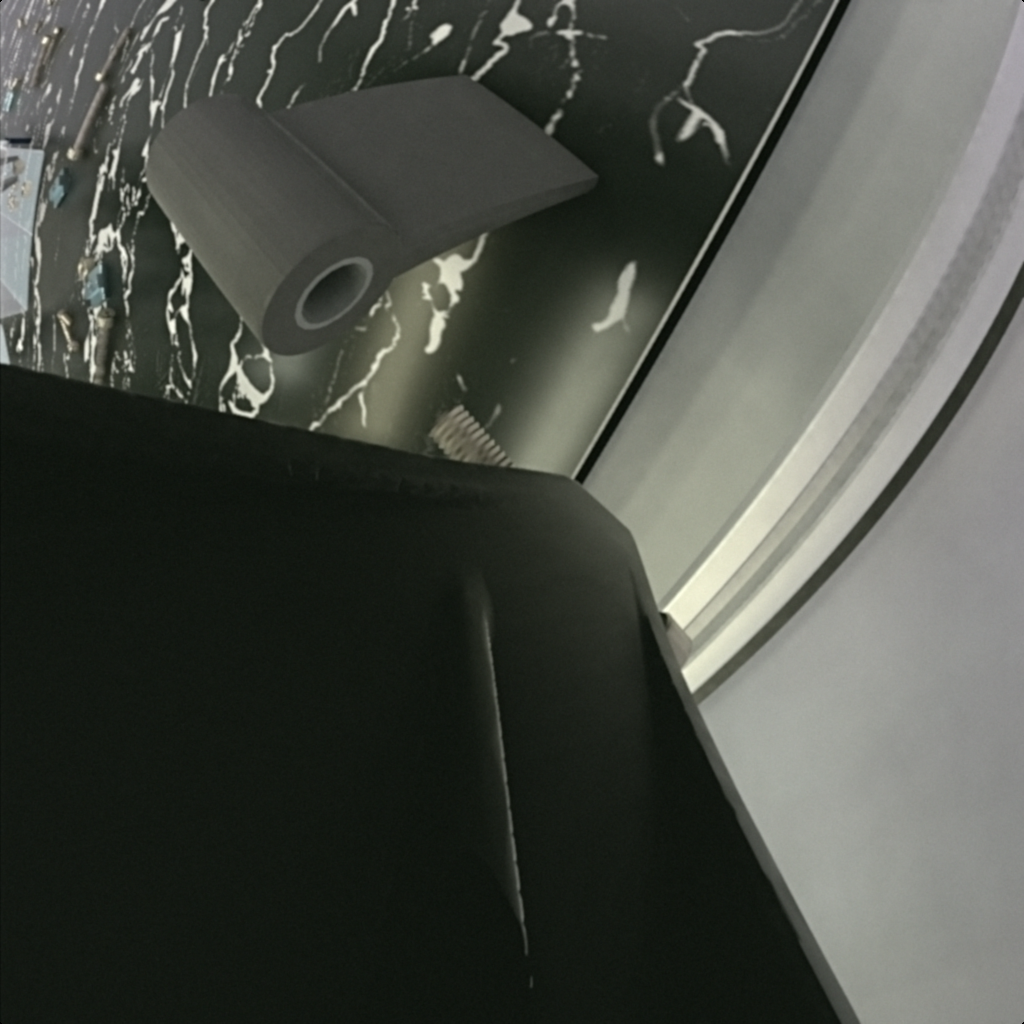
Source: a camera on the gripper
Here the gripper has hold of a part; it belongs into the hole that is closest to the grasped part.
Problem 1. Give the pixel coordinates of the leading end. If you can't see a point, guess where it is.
(443, 417)
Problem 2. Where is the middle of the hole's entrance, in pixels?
(334, 294)
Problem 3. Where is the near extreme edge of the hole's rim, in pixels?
(321, 278)
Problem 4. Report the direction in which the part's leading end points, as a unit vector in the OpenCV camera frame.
[-0.67, -0.74, -0.05]
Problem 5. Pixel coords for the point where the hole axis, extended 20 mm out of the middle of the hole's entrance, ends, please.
(419, 389)
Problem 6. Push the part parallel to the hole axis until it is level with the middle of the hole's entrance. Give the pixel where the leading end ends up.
(330, 291)
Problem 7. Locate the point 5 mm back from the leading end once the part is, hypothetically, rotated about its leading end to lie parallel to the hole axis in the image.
(467, 446)
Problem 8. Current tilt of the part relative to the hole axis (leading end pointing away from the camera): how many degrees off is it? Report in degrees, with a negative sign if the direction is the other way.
-1
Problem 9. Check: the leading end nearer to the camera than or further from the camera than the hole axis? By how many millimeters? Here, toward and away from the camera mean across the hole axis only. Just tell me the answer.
Nearer, 1.5 mm
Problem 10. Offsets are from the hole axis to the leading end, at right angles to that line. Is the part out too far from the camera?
No
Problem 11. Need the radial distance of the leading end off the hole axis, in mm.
1.5 mm
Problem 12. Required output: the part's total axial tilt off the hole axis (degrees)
1°
